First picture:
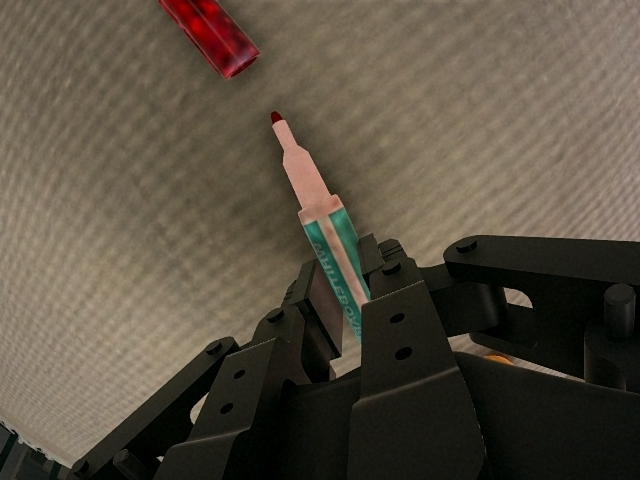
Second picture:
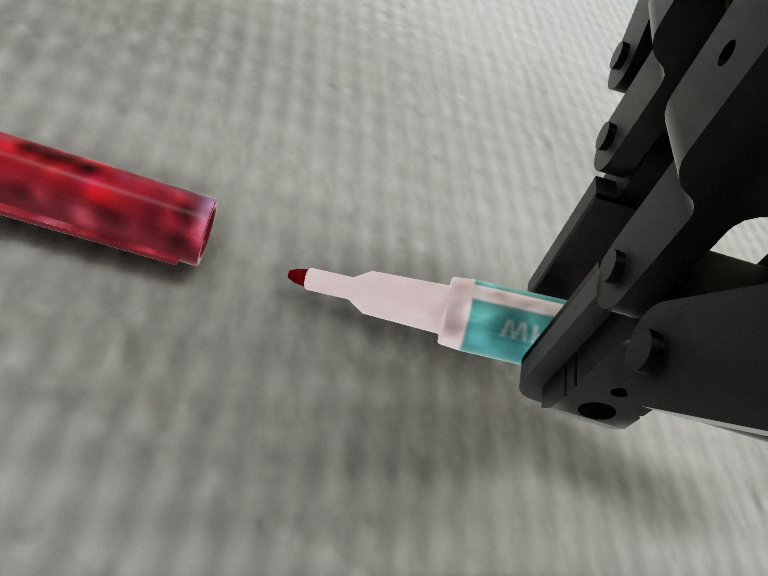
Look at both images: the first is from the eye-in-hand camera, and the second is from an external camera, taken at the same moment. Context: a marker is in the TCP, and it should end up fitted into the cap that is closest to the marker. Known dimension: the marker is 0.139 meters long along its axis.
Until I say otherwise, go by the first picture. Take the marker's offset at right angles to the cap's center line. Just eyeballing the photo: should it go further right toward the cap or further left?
It should go further right.

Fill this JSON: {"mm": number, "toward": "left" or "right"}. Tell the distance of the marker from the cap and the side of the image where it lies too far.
{"mm": 1.9, "toward": "left"}

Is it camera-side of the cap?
No.

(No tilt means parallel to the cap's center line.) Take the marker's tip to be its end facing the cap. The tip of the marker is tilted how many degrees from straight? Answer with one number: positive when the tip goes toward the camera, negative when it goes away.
-18°

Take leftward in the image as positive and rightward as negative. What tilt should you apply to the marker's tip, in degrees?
11°

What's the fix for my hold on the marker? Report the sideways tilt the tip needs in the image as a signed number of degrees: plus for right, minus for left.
-11°
